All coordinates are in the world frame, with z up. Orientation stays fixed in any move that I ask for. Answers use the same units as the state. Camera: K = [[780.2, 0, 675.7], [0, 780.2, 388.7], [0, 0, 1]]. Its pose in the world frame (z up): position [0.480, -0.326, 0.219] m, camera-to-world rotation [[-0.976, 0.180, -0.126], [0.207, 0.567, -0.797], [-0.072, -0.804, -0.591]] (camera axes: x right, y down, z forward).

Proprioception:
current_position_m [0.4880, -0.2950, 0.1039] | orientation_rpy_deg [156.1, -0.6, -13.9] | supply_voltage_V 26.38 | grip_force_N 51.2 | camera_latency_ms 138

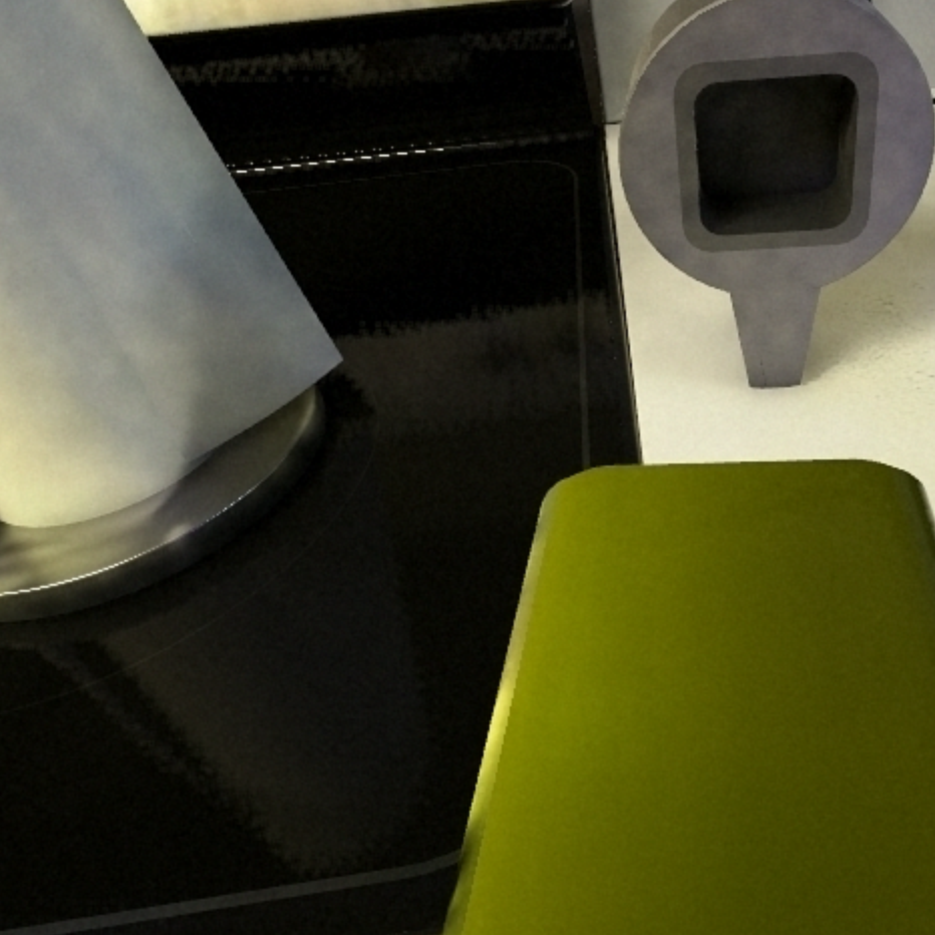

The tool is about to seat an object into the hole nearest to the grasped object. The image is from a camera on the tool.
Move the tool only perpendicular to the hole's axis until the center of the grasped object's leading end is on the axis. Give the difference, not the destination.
[-0.0243, 0.0056, -0.0065]
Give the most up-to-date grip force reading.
51.2 N
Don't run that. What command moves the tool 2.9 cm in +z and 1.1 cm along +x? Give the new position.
[0.4990, -0.2950, 0.1329]
